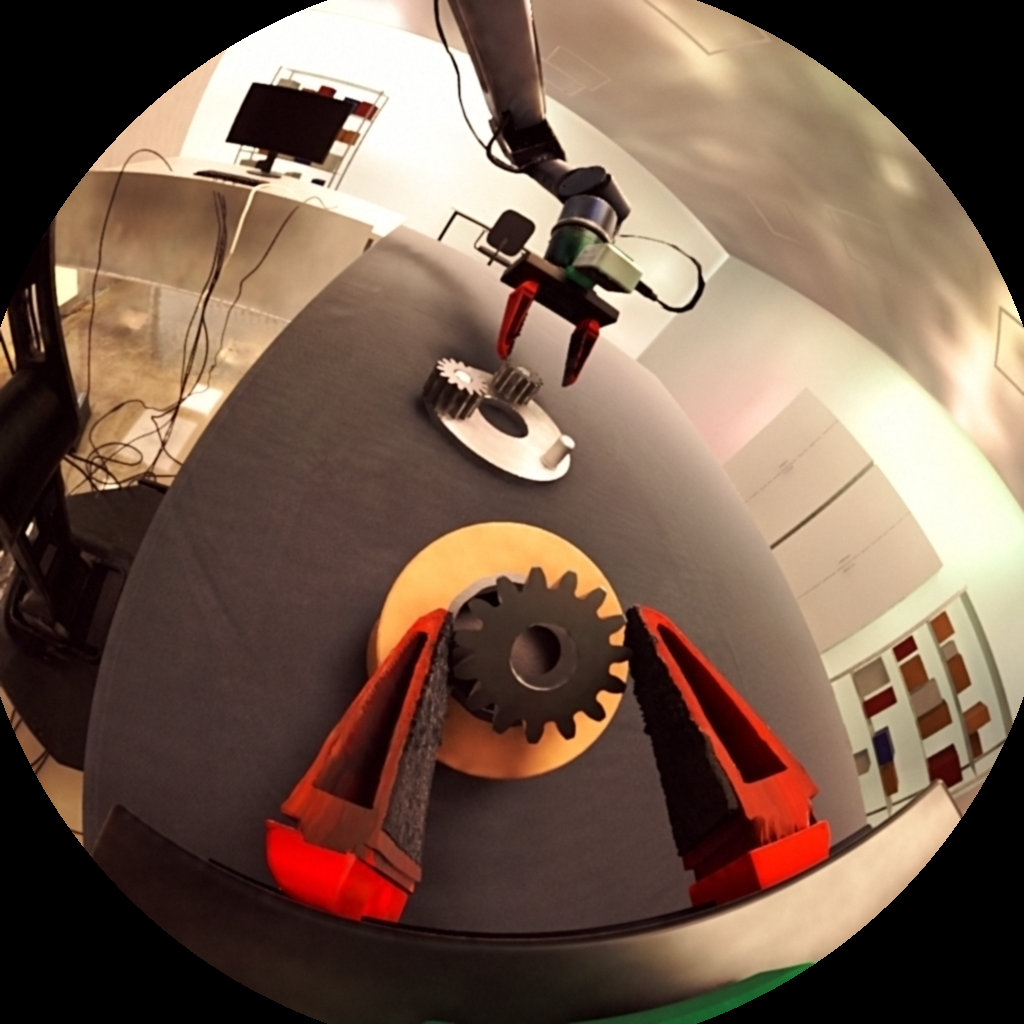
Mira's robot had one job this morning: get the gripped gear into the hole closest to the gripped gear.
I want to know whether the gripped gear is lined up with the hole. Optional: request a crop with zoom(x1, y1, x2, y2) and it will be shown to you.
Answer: zoom(410, 560, 650, 800)
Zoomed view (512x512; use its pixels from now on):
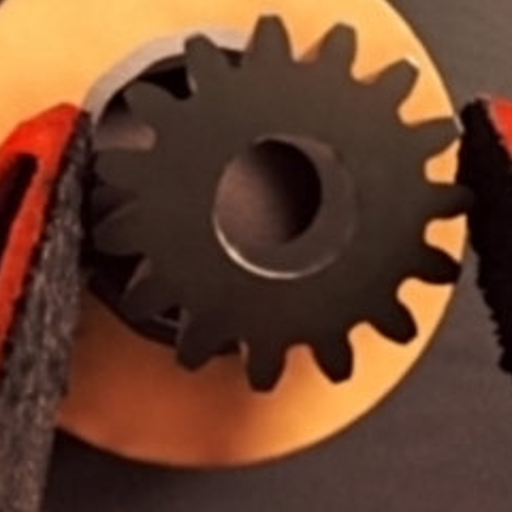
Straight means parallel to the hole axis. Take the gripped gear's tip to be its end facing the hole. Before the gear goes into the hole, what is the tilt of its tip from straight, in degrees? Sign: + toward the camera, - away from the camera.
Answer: -17.4°
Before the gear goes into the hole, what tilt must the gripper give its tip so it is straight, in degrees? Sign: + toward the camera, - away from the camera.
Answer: +17.4°
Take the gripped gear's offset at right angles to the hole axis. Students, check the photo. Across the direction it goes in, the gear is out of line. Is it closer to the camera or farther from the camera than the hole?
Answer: Farther
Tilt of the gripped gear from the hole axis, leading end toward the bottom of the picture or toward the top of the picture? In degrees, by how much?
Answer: up, 3.6 degrees
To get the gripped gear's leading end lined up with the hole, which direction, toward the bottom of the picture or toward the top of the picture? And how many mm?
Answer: up, 1.4 mm
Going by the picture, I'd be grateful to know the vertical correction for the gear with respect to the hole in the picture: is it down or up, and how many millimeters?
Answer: Up, 1.4 mm
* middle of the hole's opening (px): (227, 189)
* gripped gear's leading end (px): (267, 192)
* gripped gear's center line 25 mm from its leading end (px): (286, 205)
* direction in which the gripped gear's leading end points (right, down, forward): [-0.02, 0.31, 0.95]
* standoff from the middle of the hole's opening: 8.3 mm
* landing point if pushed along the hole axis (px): (246, 195)
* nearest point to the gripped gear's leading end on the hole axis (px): (246, 186)
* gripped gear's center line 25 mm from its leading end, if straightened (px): (351, 179)
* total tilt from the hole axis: 17.8 degrees
